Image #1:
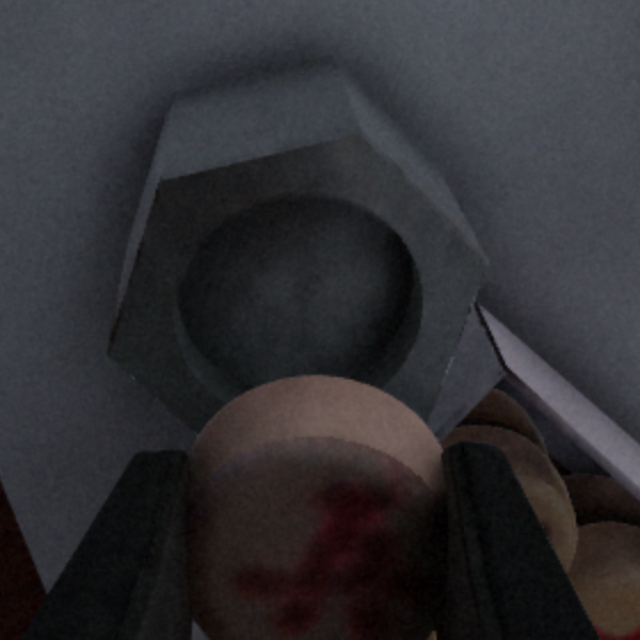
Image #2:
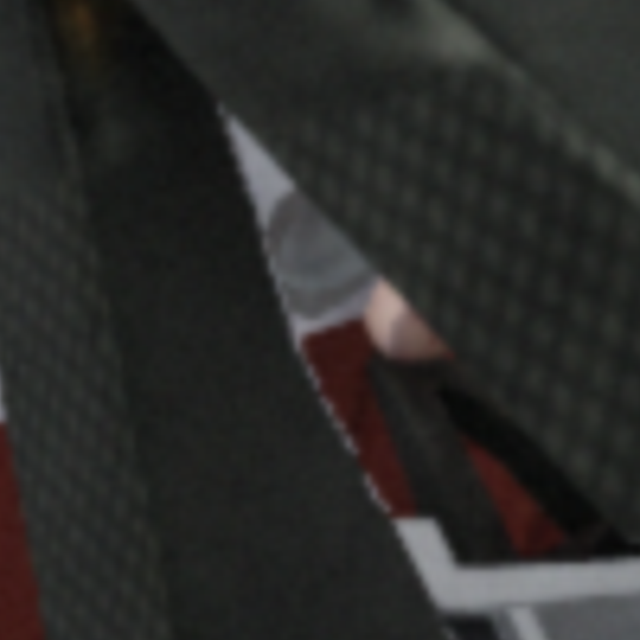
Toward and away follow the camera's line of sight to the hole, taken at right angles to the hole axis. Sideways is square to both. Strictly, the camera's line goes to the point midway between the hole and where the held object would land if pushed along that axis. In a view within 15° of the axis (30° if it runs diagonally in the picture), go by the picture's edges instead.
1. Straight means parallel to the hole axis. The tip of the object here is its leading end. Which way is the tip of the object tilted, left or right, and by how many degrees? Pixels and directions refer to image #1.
Right, 6 degrees
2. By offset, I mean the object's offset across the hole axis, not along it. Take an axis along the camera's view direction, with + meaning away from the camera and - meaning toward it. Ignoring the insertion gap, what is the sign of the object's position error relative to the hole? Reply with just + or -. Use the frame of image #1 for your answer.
+
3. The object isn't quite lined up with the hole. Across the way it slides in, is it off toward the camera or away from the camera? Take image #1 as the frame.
away
